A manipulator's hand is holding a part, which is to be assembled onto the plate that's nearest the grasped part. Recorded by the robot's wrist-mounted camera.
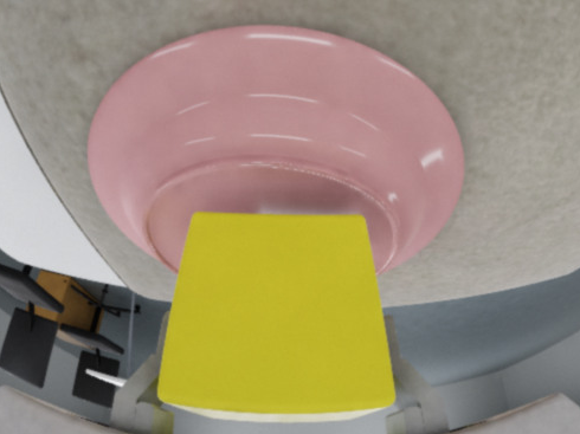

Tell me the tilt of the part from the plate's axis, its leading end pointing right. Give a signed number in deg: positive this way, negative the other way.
-1
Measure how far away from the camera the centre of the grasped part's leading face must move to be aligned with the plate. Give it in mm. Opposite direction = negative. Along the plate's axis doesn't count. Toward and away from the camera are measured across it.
20.1
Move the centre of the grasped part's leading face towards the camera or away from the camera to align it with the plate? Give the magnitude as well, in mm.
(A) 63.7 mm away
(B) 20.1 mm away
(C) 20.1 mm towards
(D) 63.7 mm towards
B
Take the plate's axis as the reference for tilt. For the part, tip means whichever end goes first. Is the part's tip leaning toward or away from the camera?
It's leaning away from the camera.
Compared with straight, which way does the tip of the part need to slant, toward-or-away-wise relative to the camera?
Toward the camera
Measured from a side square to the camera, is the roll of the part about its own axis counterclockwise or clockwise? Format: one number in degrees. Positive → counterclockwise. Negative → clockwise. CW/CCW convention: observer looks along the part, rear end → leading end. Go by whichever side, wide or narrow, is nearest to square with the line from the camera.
2
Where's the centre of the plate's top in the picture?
[269, 254]
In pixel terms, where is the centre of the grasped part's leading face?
[279, 258]
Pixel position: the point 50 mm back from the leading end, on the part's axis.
[278, 381]
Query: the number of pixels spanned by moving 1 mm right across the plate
2.1
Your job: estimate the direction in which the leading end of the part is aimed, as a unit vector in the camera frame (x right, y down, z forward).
[-0.04, -0.64, 0.77]
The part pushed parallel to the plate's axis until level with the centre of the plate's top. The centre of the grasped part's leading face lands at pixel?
[280, 231]
